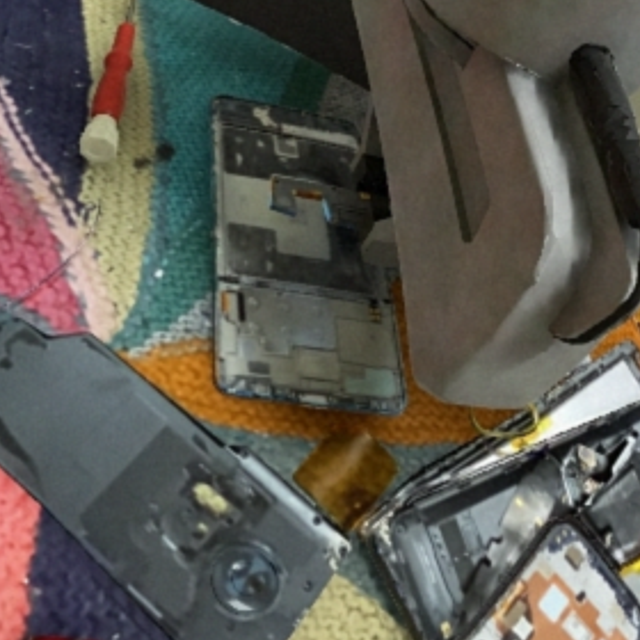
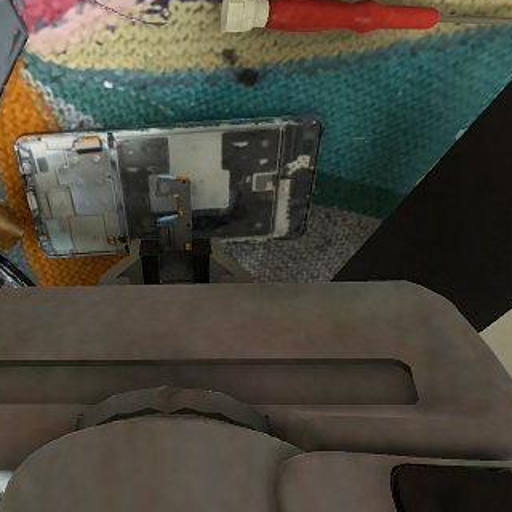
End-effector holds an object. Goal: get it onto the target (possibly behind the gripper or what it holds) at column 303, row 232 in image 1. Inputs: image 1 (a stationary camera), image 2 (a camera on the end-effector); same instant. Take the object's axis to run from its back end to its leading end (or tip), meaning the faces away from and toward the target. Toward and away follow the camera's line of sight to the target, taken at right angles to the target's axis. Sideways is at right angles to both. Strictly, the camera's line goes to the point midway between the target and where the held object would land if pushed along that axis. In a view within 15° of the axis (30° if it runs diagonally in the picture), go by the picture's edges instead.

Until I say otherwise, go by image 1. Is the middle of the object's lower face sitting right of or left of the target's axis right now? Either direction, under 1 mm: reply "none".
Right
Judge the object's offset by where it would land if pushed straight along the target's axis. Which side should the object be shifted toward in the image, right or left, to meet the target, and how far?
Left, 11.1 mm
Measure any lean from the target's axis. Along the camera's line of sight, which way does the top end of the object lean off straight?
Toward the camera
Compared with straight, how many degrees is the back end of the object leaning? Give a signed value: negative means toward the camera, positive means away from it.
-3°
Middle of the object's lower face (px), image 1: (348, 209)
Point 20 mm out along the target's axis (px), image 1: (320, 201)
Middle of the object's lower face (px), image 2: (175, 233)
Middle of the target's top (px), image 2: (171, 194)
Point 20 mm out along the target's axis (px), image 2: (173, 214)
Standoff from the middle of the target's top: 18.0 mm
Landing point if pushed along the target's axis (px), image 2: (173, 214)
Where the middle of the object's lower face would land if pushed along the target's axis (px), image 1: (332, 236)
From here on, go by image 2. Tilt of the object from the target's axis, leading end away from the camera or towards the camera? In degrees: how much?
1° away
